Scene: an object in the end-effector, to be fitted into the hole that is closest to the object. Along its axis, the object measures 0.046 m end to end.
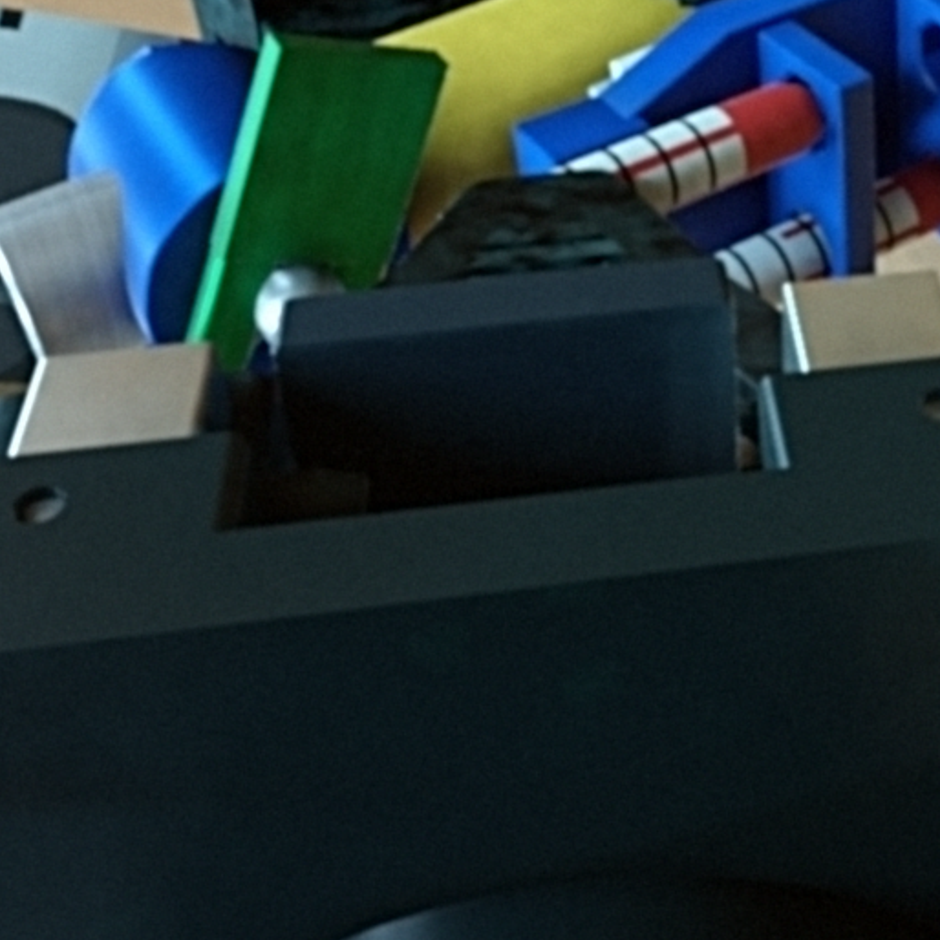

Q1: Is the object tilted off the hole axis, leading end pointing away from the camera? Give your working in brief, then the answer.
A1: Leading end at [807, 111]
20 mm back along its center line: [664, 169]
If it were straight, that would be at [660, 170]
The difference has a component of 3.7 px towards the camera
At about 3.24 px/mm, that's 3.7 / 3.24 = 1.1 mm
Its back end leans asin(1.1 / 20) = 3° that way, so its leading end points away from the camera
Final answer: yes
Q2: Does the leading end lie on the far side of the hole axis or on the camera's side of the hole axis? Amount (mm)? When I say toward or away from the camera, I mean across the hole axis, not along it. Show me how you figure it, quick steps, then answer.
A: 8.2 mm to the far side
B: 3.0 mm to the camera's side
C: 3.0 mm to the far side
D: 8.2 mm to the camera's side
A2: Leading end at [807, 111], hole at [802, 114]
Gap along the axis ≈ 0.7 mm
Pushed straight in, it lands at [812, 109]
Its miss has a component of 11.3 px towards the camera
Scale that way ≈ 3.71 px/mm
Offset = 11.3 / 3.71 = 3.0 mm
Final answer: B
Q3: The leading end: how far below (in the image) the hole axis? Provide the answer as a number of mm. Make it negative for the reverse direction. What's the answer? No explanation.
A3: -0.2
